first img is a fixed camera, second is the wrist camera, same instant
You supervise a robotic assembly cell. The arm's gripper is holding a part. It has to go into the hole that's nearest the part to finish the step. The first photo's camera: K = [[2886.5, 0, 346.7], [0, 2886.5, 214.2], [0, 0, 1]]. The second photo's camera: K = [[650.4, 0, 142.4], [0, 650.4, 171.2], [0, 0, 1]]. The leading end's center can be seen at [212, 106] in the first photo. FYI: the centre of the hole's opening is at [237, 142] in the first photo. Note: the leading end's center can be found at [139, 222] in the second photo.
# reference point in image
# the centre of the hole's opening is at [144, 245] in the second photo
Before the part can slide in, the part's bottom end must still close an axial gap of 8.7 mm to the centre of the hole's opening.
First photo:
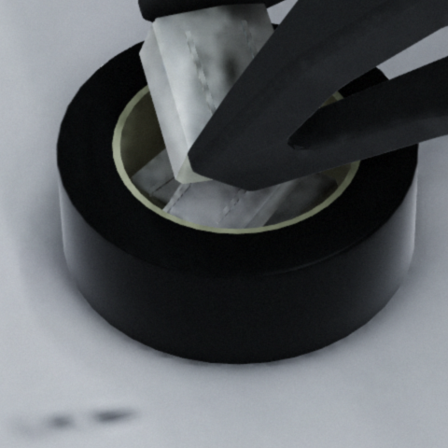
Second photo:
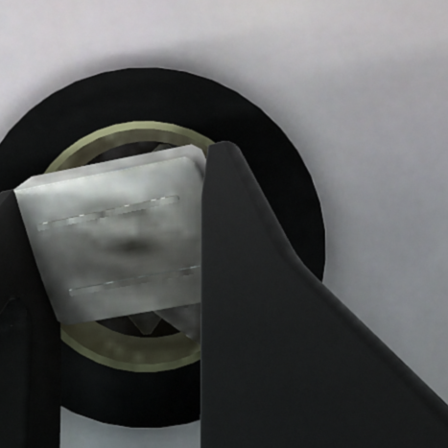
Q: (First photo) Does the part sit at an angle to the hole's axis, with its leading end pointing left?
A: Yes
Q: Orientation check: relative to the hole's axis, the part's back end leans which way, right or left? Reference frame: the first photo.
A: Right
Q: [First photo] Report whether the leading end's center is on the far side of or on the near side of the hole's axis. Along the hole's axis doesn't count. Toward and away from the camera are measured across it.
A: Near side
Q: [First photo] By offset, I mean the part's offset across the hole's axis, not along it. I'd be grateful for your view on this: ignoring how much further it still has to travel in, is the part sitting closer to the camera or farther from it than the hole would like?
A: closer
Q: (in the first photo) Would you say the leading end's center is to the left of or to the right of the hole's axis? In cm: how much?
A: Left, 0.4 cm
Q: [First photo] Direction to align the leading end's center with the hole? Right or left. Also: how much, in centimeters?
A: Right, 0.4 cm
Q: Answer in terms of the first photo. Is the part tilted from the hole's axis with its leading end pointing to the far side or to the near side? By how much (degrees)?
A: Far side, 7°
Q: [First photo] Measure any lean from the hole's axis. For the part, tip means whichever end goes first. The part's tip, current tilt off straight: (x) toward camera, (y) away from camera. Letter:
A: y
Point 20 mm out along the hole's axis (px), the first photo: [236, 50]
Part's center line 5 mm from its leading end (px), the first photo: [222, 87]
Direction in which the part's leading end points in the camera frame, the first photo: [-0.31, 0.57, 0.76]
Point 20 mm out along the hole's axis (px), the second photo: [138, 255]
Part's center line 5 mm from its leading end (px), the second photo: [132, 234]
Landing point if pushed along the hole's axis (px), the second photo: [141, 221]
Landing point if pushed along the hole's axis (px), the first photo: [213, 145]
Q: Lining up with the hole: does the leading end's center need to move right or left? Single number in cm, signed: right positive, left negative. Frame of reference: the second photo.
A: 0.0
